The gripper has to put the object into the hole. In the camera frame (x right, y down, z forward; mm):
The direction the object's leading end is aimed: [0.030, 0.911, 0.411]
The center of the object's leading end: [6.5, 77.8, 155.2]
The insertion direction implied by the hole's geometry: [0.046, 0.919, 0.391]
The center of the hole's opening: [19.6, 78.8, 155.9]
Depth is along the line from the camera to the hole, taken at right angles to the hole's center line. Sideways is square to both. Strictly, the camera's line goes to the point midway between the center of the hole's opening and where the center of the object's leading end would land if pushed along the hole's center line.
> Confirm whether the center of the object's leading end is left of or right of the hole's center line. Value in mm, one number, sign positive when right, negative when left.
-13.0

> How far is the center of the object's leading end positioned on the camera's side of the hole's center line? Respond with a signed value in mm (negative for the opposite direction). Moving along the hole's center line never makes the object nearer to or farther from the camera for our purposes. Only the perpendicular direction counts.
1.1

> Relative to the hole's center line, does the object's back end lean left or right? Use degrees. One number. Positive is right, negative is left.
1.0

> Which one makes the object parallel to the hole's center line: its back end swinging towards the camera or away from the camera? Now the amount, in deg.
1.2° away
